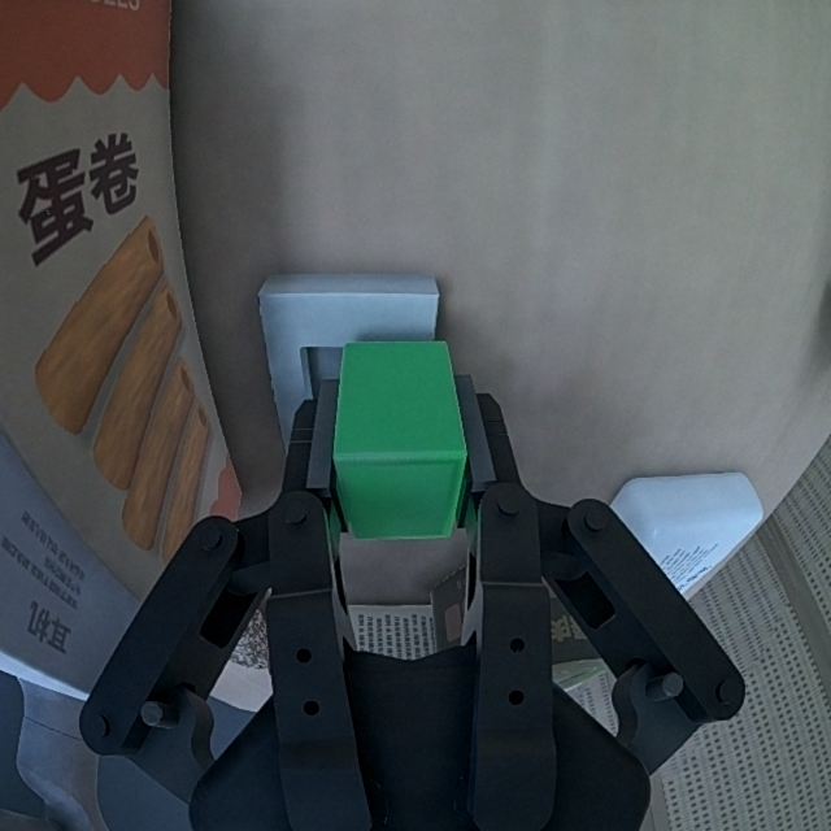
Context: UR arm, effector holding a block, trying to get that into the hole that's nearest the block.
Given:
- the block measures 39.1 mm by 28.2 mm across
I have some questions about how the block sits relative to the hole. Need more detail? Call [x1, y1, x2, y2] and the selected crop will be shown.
[280, 220, 610, 550]
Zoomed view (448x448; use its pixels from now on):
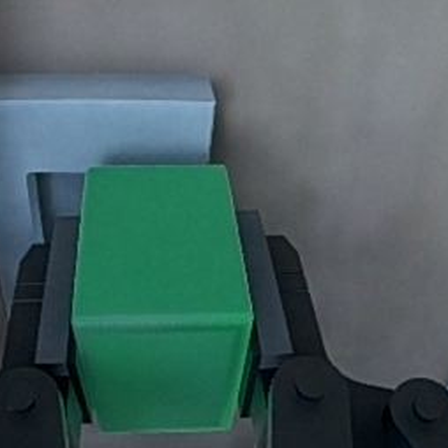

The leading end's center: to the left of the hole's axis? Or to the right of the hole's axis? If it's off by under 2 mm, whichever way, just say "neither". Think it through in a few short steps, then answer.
Leading end at (156, 232), hole at (95, 244)
Gap along the axis ≈ 4.6 mm
Pushed straight in, it lands at (156, 220)
Its miss has a component of 60.6 px to the right
Scale that way ≈ 4.3 px/mm
Offset = 60.6 / 4.3 = 14.1 mm
Final answer: Right

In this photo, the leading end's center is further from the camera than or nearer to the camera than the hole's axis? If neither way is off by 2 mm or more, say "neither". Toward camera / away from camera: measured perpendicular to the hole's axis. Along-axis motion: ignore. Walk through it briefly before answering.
Leading end at (156, 232), hole at (95, 244)
Gap along the axis ≈ 4.6 mm
Pushed straight in, it lands at (156, 220)
Its miss has a component of 25.3 px nearer to the camera
Scale that way ≈ 3.38 px/mm
Offset = 25.3 / 3.38 = 7.5 mm
Final answer: Nearer

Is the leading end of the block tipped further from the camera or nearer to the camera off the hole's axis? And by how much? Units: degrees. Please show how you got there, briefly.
Leading end at (156, 232)
30 mm back along its center line: (161, 342)
If it were straight, that would be at (162, 333)
The difference has a component of 10.3 px further from the camera
At about 3.55 px/mm, that's 10.3 / 3.55 = 2.9 mm
Its back end leans asin(2.9 / 30) = 6° that way, so its leading end points nearer to the camera
Final answer: 6° nearer

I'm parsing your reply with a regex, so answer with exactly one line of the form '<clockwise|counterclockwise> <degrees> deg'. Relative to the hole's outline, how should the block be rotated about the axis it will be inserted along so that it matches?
clockwise 3 deg

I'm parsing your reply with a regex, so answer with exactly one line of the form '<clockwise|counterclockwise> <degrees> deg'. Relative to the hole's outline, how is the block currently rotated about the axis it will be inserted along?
counterclockwise 3 deg

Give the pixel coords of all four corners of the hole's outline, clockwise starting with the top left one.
(25, 172), (161, 173), (154, 304), (42, 303)

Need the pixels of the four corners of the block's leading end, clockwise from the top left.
(85, 164), (226, 160), (214, 287), (101, 291)

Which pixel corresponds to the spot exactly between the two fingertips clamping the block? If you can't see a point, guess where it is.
(159, 265)

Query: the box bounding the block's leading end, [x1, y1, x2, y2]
[85, 160, 226, 291]

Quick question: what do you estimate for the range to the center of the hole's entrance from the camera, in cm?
13.5 cm

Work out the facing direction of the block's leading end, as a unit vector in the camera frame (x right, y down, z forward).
[-0.06, -0.73, 0.68]

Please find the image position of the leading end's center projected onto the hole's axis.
(94, 257)
